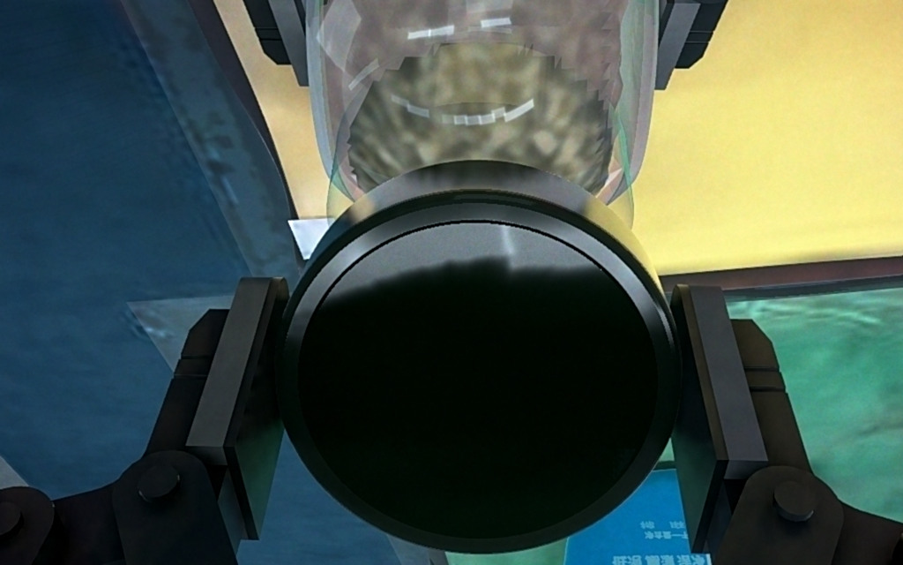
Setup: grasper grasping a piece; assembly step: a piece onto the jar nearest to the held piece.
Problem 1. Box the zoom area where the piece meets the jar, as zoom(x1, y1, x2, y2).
zoom(230, 65, 730, 565)
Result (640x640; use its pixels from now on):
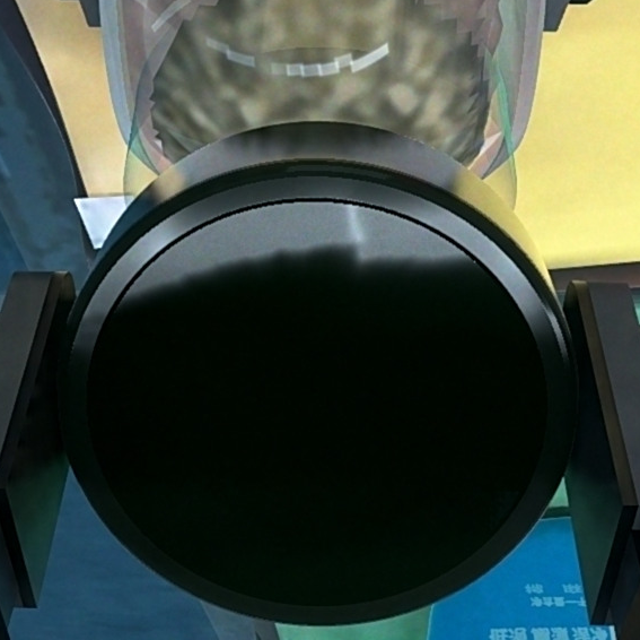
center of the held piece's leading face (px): (318, 351)
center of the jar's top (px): (319, 153)
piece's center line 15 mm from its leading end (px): (315, 403)
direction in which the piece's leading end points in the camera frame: [0.05, -0.37, 0.93]
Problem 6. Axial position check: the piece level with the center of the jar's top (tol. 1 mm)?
no
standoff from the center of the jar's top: 39.6 mm
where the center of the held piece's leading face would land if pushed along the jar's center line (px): (320, 151)
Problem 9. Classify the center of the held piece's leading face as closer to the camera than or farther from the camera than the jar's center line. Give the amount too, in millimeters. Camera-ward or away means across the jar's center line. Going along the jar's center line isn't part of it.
closer, 0.4 mm
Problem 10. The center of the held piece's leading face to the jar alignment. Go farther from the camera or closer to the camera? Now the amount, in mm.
farther, 0.4 mm
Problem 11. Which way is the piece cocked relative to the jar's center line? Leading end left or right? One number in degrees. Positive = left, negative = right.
-1
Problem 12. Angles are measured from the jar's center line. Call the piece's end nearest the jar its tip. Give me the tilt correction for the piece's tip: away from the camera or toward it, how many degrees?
Toward the camera, 27°
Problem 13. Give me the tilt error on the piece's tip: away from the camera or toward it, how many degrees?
Away from the camera, 27°
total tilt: 27 degrees
